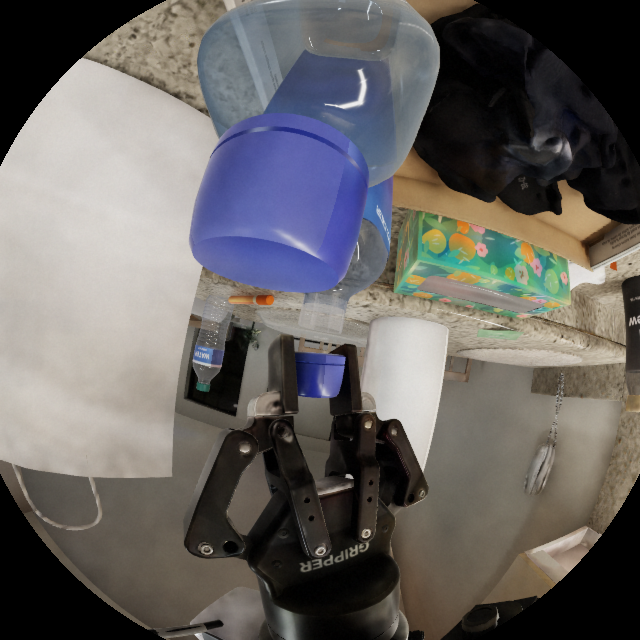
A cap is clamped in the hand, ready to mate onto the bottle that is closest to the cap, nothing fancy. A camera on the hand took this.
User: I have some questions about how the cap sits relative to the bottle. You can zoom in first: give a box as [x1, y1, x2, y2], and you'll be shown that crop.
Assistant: [260, 290, 370, 400]
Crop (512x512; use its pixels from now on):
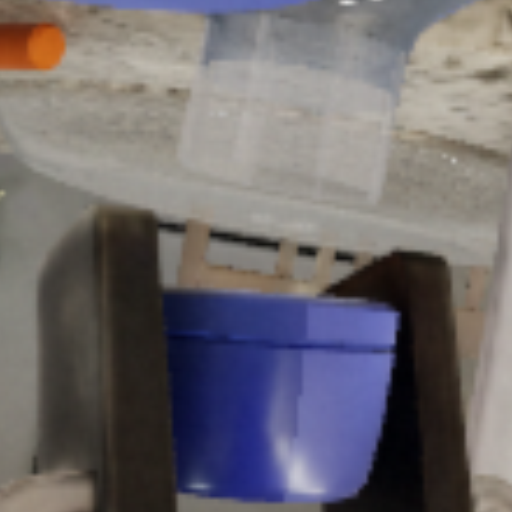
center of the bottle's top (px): (280, 180)
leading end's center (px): (258, 295)
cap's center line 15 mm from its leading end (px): (249, 427)
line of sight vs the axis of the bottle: 83 degrees
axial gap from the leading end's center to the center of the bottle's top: 14.2 mm
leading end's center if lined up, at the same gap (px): (257, 296)
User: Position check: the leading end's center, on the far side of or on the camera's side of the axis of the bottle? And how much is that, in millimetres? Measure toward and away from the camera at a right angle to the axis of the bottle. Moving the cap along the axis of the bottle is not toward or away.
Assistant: Can't tell exactly from this view: probably between 21.0 mm to the camera's side and 1.0 mm to the camera's side. I'd look again from closer, or from another side.
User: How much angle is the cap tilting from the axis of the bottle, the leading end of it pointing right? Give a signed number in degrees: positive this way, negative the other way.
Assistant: -7
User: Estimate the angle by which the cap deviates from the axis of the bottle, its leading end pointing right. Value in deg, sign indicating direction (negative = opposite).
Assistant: -7
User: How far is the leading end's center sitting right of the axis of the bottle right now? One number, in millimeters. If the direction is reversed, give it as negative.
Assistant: 0.1
